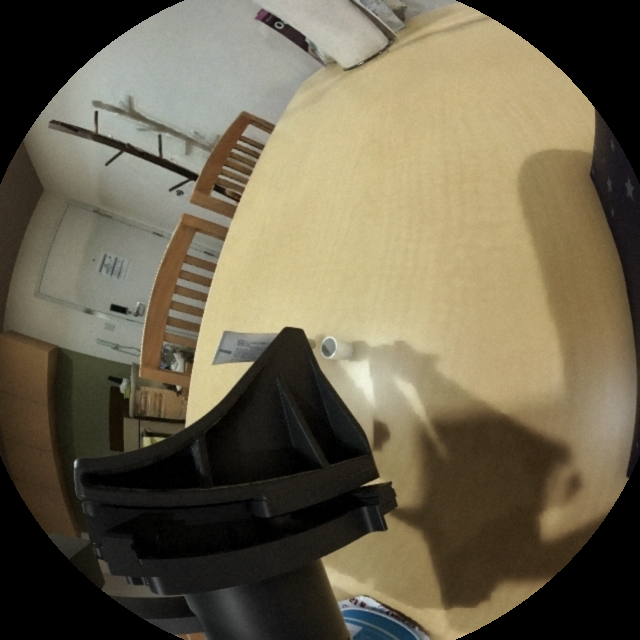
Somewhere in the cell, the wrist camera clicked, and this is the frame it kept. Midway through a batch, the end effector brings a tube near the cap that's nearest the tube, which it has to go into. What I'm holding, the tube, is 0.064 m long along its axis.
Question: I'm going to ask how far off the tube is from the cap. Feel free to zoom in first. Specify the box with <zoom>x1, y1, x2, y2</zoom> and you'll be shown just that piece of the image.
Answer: <zoom>280, 310, 380, 410</zoom>
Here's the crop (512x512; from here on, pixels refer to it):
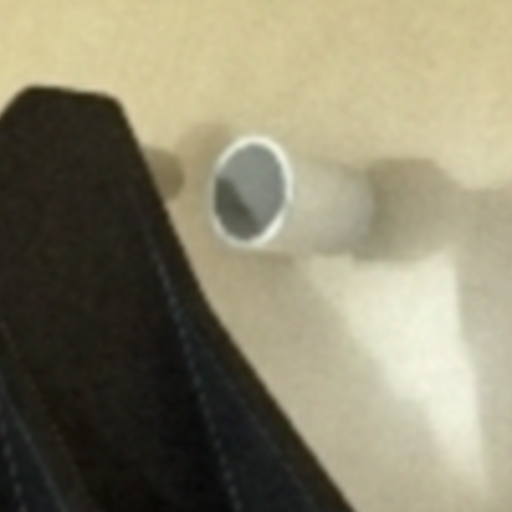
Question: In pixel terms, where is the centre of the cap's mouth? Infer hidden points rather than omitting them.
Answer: [248, 191]
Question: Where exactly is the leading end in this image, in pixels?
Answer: [167, 175]
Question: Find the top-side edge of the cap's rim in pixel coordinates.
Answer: [259, 144]
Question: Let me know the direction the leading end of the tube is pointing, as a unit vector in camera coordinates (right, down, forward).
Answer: [0.69, 0.02, 0.72]
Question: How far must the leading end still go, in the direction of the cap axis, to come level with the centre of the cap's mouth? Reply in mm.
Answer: 14.4 mm
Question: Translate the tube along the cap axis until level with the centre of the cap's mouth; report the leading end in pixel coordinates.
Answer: [246, 193]
